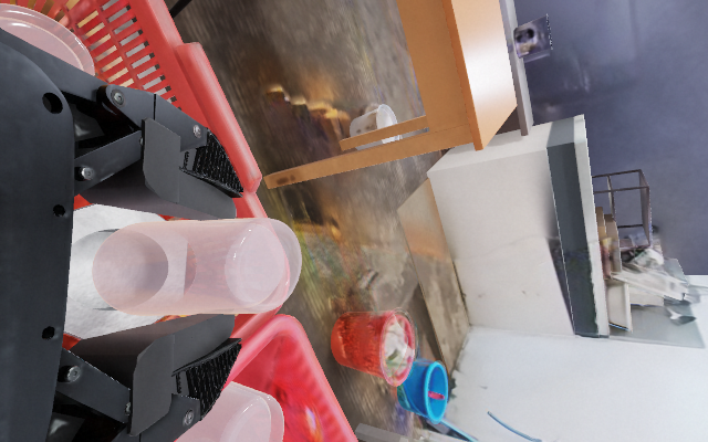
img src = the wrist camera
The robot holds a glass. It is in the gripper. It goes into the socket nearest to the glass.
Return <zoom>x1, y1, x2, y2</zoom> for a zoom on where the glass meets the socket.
<zoom>0, 32, 410, 442</zoom>
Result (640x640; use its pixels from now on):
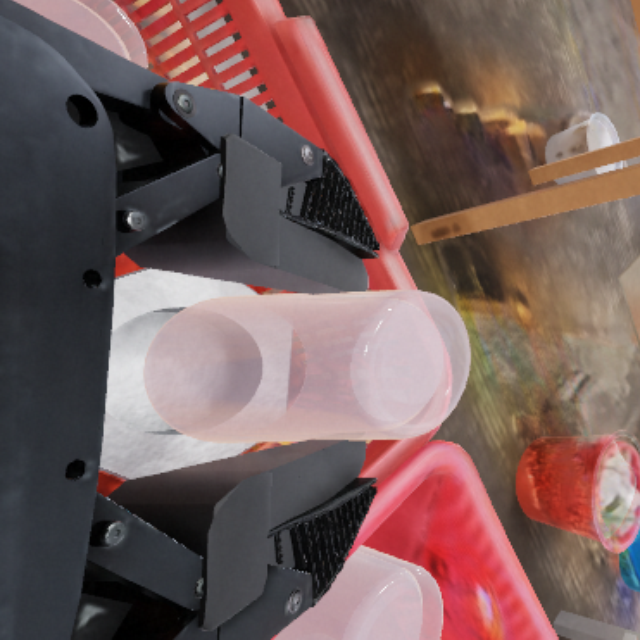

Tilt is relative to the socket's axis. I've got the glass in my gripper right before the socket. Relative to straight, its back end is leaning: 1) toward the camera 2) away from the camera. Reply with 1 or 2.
2

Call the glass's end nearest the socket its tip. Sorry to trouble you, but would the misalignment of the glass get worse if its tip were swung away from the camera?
No

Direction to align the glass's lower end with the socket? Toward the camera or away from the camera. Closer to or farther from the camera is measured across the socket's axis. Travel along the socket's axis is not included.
away
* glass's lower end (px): [236, 367]
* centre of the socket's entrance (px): [186, 370]
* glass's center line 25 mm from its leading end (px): [279, 367]
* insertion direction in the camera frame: [-0.81, 0.10, 0.58]
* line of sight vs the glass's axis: 33 degrees
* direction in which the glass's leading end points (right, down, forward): [-0.90, 0.07, 0.43]
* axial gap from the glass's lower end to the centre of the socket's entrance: 58 mm
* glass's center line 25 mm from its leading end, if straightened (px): [268, 366]
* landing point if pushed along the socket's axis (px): [178, 369]
